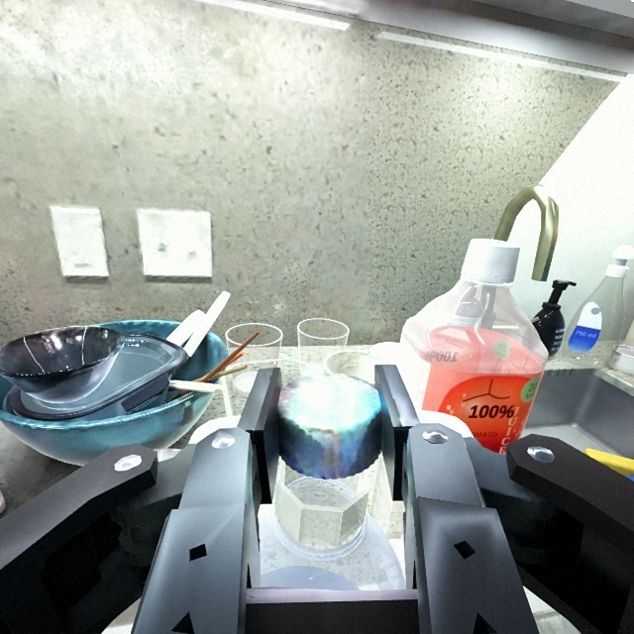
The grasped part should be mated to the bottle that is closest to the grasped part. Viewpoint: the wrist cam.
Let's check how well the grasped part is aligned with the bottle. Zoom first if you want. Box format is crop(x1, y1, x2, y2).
crop(230, 370, 420, 560)
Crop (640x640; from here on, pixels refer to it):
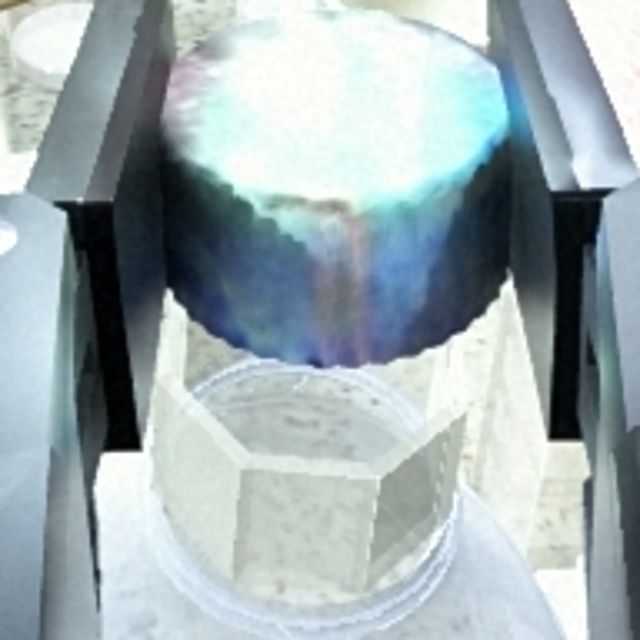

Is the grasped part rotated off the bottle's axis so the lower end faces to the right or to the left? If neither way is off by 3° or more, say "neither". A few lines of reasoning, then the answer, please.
Lower end at [334, 237]
10 mm back along its center line: [332, 147]
If it were straight, that would be at [344, 149]
The difference has a component of 11.9 px to the left
At about 10.83 px/mm, that's 11.9 / 10.83 = 1.1 mm
Its upper end leans asin(1.1 / 10) = 6° that way, so its lower end points to the right
So: right

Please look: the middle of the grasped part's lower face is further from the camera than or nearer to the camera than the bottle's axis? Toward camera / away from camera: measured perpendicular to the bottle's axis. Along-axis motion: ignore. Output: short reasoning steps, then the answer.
Lower end at [334, 237], bottle at [314, 344]
Gap along the axis ≈ 3.4 mm
Pushed straight on, it lands at [331, 265]
Its miss has a component of 80.2 px further from the camera
Scale that way ≈ 7.9 px/mm
Offset = 80.2 / 7.9 = 10.2 mm
So: further

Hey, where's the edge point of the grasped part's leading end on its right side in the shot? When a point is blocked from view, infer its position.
[514, 245]

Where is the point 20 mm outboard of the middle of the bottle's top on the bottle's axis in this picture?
[335, 155]

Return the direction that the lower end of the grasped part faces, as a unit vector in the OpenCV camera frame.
[0.03, 0.95, 0.32]

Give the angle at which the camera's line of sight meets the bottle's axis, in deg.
46°

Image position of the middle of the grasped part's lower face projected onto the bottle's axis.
[318, 314]
